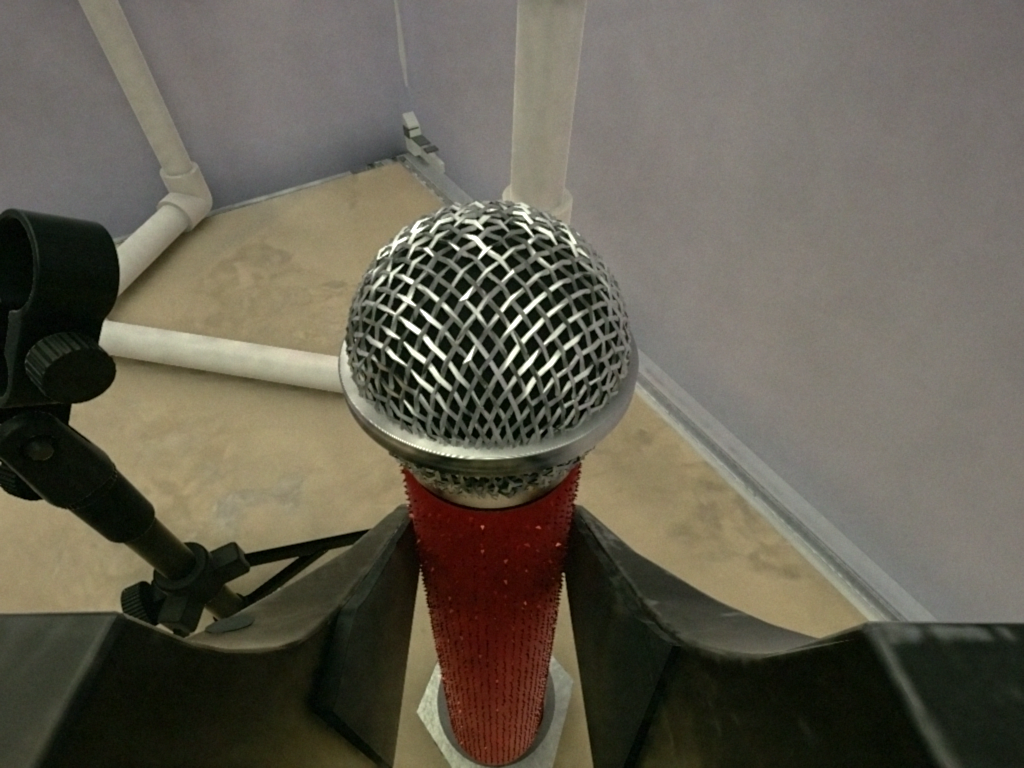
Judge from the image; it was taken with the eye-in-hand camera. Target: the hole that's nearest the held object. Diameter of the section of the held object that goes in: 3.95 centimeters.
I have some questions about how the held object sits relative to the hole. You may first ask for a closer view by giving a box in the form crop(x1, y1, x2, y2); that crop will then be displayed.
crop(350, 518, 600, 768)
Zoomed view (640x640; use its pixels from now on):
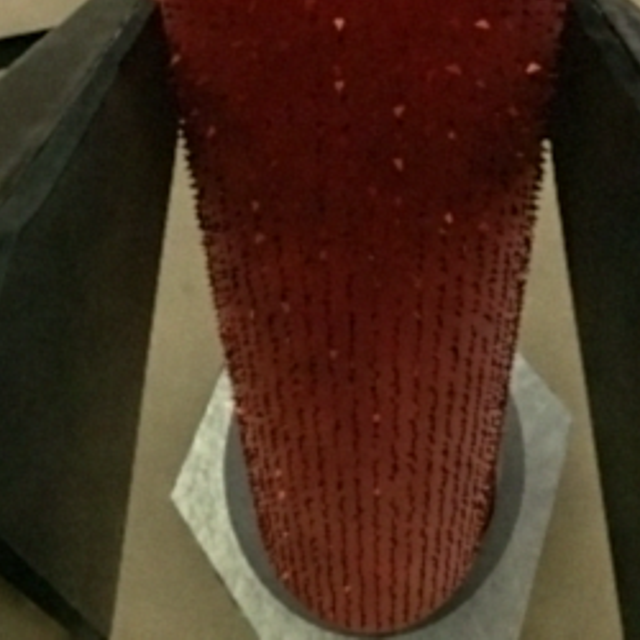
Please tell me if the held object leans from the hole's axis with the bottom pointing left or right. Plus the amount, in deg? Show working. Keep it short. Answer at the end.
Bottom at (372, 502)
50 mm back along its center line: (371, 394)
If it were straight, that would be at (368, 436)
The difference has a component of 1.9 px right
At about 6.91 px/mm, that's 1.9 / 6.91 = 0.3 mm
Its rear end leans asin(0.3 / 50) = 0° that way
Answer: 0°
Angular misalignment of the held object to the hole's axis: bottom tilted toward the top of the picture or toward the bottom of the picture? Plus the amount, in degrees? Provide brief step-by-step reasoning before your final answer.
Bottom at (372, 502)
50 mm back along its center line: (371, 394)
If it were straight, that would be at (368, 436)
The difference has a component of 42.4 px toward the top of the picture
At about 7.68 px/mm, that's 42.4 / 7.68 = 5.5 mm
Its rear end leans asin(5.5 / 50) = 6° that way, so its bottom points toward the bottom of the picture
Answer: Down, 6°
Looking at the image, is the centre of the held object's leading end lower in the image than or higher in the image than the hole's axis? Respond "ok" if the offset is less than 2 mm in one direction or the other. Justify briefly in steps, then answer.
Bottom at (372, 502), hole at (374, 456)
Gap along the axis ≈ 3.3 mm
Pushed straight in, it lands at (373, 506)
Its miss has a component of 49.9 px toward the bottom of the picture
Scale that way ≈ 6.56 px/mm
Offset = 49.9 / 6.56 = 7.6 mm
Answer: Lower
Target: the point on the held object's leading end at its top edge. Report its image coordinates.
(375, 384)
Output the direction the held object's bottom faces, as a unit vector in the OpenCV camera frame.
[-0.02, 0.73, 0.69]
